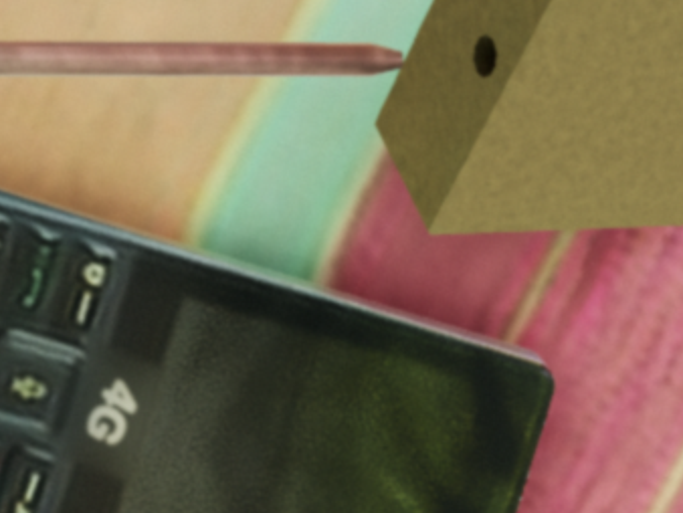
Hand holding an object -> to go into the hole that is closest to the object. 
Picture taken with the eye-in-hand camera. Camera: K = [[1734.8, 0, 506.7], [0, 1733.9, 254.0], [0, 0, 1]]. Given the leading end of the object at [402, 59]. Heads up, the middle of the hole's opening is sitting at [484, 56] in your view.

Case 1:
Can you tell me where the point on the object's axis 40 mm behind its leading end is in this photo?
[55, 58]
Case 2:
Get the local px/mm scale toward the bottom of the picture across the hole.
8.6
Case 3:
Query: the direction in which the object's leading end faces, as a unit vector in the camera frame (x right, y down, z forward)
[0.98, -0.02, 0.19]
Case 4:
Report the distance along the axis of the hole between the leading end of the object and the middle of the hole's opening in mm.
6.6 mm
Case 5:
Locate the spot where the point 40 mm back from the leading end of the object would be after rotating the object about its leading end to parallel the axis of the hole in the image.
[75, 51]
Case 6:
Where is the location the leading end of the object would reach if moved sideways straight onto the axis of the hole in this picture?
[436, 54]
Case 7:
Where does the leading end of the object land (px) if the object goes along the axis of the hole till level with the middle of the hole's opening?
[449, 61]
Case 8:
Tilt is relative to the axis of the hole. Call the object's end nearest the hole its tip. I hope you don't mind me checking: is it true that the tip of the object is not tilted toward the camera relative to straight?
No
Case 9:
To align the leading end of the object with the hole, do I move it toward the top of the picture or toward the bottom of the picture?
up
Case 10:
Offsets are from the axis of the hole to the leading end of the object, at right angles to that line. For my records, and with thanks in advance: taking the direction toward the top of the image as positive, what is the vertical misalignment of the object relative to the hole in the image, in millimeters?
-0.7 mm
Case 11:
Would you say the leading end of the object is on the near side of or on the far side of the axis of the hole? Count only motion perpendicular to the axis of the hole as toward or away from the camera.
far side
